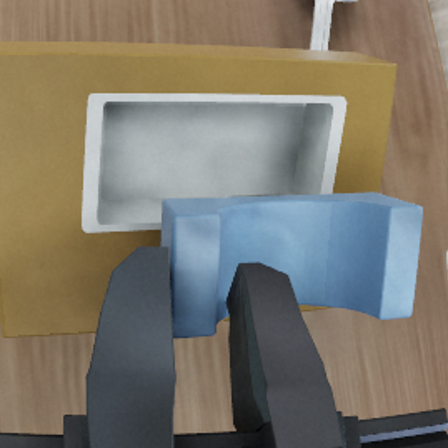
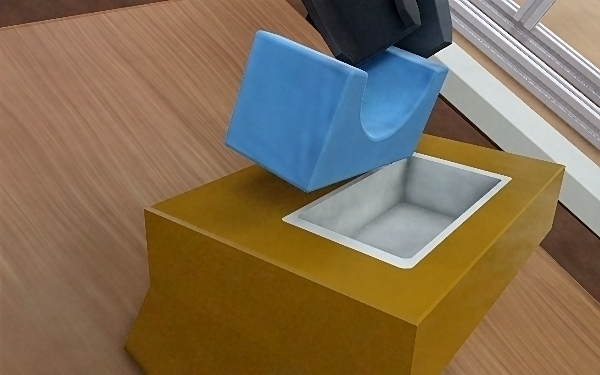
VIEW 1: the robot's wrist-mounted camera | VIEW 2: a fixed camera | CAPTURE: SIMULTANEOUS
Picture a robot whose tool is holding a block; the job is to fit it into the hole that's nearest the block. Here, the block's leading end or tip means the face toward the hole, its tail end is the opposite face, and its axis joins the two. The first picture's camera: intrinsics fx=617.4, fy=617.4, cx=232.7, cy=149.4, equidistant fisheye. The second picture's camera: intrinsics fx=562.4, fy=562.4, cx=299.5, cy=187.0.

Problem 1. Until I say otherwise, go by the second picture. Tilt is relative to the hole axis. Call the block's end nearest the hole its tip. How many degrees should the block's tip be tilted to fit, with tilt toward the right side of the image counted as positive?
13°
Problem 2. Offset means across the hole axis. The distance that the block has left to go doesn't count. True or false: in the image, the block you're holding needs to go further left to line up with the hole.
False
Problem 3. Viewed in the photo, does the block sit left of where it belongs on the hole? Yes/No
Yes
